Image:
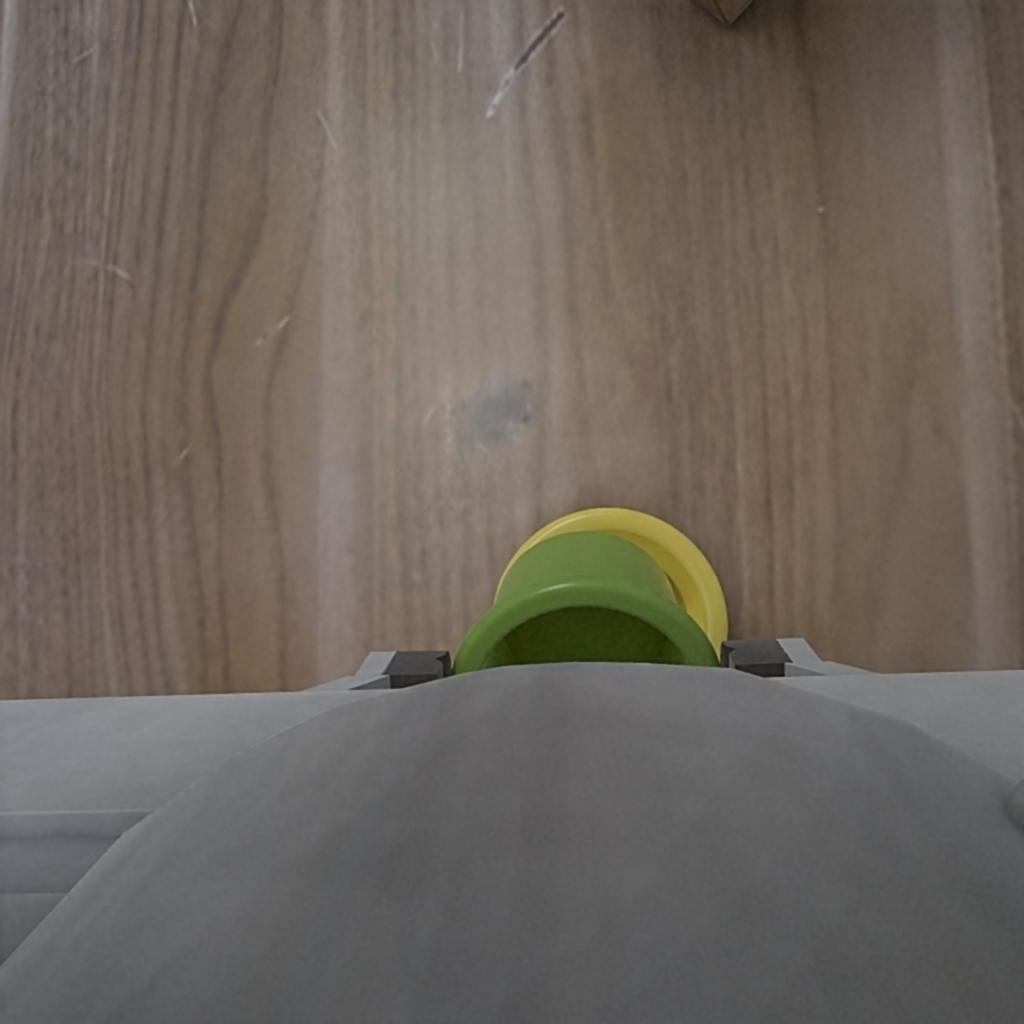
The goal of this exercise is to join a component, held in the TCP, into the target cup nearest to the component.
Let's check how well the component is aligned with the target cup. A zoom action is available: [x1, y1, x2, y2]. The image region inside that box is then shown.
[300, 400, 760, 860]
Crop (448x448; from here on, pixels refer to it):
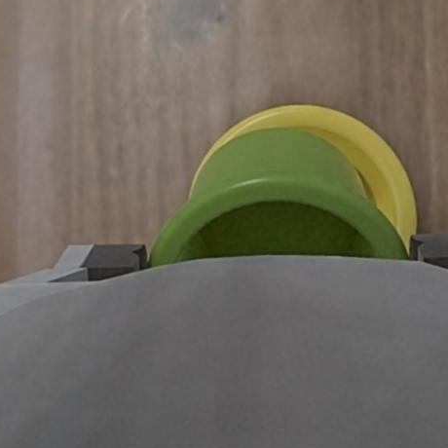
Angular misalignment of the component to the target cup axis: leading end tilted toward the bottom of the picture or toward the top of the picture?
up
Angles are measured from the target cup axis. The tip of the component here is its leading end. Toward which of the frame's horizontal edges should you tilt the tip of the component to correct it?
Toward the bottom edge
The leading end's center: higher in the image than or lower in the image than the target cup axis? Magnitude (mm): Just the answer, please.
higher, 2.4 mm
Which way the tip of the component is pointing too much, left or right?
It points too much to the left.
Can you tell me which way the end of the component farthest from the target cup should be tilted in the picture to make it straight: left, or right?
Left
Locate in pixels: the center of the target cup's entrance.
(299, 218)
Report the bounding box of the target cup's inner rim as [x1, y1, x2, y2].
[207, 126, 393, 312]
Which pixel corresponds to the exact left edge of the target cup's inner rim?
(206, 218)
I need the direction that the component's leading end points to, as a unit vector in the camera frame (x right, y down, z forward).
[0.06, -0.38, 0.92]
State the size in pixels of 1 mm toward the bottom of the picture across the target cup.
4.2
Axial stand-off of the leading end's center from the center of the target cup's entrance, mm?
Can't tell exactly from nearly end-on: about 8 to 33 mm. A side view would help.
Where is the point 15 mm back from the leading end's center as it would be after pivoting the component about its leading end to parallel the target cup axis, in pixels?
(273, 204)
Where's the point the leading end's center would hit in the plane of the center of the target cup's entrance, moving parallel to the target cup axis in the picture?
(281, 208)
